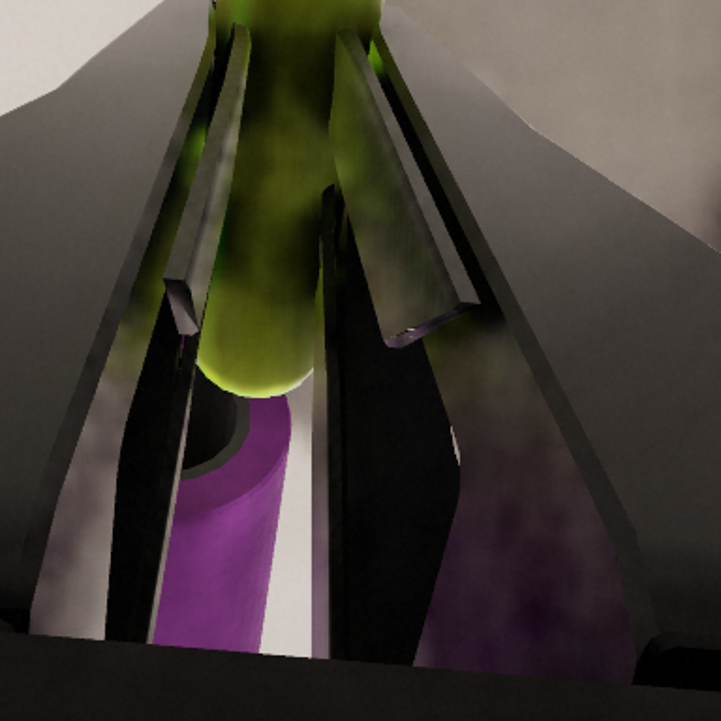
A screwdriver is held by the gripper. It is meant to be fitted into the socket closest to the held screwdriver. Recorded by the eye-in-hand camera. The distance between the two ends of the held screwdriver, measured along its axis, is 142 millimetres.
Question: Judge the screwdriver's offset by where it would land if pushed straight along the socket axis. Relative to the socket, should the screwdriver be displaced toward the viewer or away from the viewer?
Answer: Away from the viewer
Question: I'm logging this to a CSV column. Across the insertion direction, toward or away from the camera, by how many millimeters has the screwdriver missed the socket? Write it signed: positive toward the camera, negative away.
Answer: 12
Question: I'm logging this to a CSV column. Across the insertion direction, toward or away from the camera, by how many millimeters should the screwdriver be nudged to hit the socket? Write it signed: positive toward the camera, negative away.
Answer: -12
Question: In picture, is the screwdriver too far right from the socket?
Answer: Yes
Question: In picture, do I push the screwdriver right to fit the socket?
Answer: No
